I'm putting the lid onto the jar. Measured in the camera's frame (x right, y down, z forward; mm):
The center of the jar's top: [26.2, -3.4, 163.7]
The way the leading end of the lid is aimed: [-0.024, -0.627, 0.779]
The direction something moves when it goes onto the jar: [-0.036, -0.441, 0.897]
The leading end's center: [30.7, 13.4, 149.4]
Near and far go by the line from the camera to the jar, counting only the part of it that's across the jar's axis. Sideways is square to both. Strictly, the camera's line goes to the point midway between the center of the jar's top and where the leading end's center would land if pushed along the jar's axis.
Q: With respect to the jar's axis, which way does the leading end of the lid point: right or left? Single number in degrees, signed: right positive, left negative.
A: +6

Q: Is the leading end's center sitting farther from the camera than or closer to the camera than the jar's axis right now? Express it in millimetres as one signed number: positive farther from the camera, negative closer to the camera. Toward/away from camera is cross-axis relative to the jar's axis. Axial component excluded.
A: +9.6

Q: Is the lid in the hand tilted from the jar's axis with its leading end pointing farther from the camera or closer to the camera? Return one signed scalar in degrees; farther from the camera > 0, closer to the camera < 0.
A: -11
